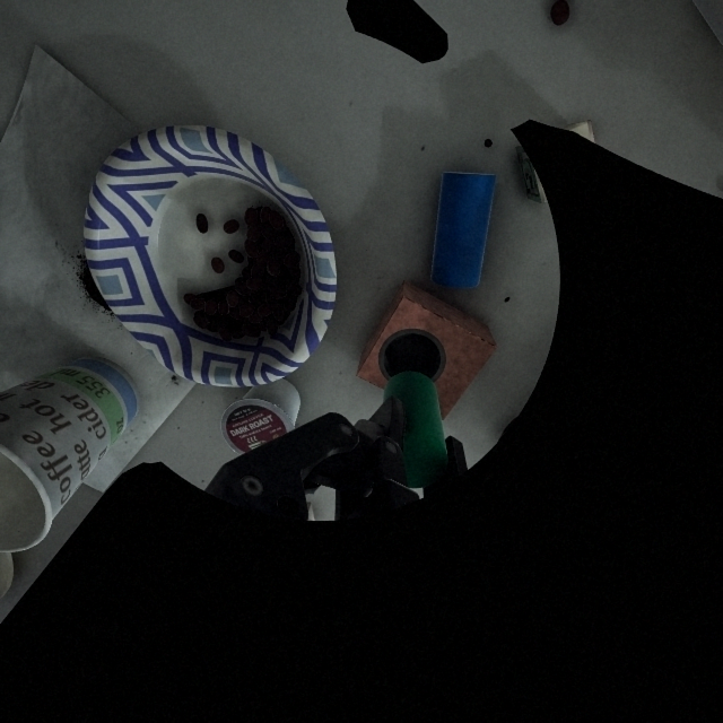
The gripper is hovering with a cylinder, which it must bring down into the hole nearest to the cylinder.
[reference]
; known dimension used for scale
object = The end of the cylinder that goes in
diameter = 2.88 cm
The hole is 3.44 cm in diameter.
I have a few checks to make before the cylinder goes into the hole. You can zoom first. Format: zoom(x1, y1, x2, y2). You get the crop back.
zoom(320, 280, 540, 500)
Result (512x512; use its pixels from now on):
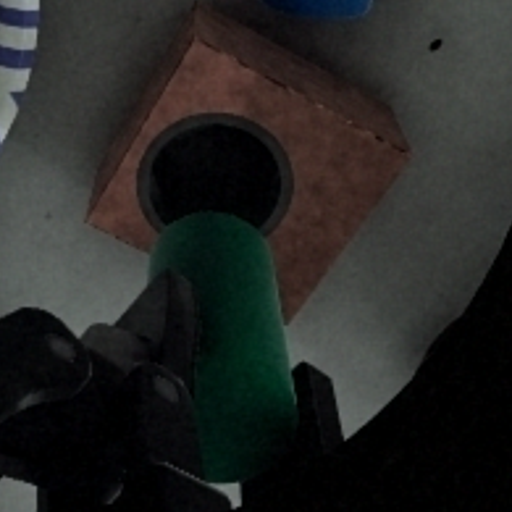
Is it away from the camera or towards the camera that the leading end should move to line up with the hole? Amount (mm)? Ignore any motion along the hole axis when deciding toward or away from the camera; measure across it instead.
towards, 5 mm
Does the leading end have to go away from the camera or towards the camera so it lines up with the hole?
towards
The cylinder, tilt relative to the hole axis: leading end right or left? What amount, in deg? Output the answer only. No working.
left, 1 degree
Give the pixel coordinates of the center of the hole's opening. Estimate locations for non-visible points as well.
[214, 185]
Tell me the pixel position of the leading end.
[210, 266]
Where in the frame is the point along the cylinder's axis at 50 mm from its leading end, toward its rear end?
[214, 390]
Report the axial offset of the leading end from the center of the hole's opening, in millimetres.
33 mm
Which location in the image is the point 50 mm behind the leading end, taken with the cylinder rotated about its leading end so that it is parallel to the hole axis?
[210, 395]
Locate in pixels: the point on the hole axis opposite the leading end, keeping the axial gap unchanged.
[214, 245]
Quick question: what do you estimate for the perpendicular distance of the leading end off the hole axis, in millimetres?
6 mm
